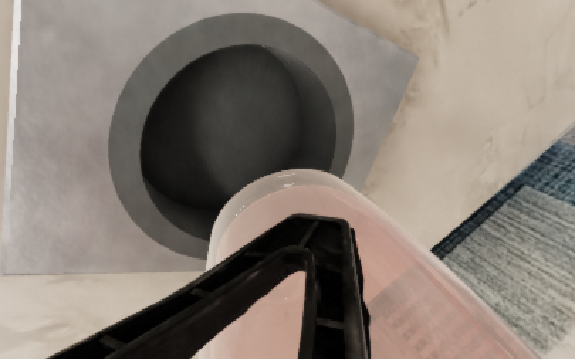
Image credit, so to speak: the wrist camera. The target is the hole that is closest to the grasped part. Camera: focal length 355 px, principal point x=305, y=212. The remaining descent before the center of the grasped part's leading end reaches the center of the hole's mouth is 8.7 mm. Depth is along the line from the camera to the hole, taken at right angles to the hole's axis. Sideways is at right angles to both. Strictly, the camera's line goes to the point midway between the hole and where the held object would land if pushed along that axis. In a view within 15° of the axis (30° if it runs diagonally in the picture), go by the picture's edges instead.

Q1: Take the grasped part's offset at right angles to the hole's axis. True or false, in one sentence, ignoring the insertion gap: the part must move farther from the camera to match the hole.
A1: False, it must not move farther from the camera.

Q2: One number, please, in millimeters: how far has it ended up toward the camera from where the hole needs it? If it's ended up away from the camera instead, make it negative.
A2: -31.9 mm

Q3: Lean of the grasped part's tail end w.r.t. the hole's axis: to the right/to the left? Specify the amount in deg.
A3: left, 13 degrees

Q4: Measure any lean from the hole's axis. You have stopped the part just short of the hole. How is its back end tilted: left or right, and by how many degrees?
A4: Left, 13°

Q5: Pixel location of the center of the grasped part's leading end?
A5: x=288, y=233

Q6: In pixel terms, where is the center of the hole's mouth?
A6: x=251, y=156

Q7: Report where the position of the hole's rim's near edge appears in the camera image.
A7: x=176, y=73

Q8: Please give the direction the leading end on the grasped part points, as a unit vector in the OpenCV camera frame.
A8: [-0.30, -0.59, 0.75]

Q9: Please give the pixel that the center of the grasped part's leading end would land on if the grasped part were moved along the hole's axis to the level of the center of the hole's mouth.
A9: x=279, y=222
